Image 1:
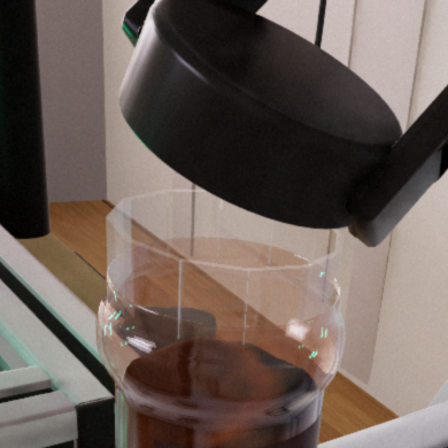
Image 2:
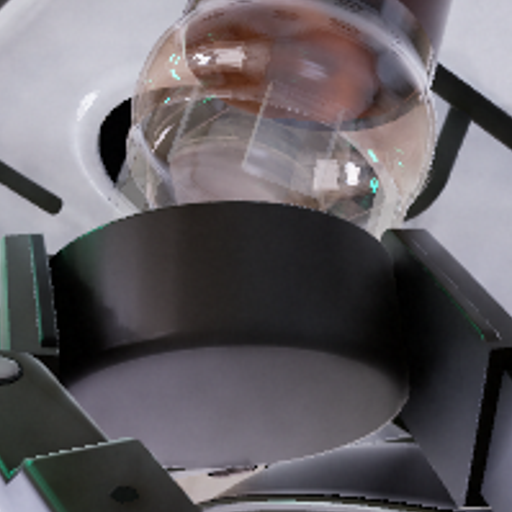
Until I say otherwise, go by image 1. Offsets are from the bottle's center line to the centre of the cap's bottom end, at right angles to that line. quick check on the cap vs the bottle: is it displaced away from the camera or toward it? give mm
away from the camera, 9 mm

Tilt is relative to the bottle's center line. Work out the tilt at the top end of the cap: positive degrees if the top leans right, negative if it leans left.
+17°

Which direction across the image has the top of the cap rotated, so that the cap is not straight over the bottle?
Right

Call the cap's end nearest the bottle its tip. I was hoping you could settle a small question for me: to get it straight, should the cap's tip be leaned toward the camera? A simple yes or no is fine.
Yes

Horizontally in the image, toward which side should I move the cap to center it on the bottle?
The left.

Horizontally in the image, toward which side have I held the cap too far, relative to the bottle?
The right.
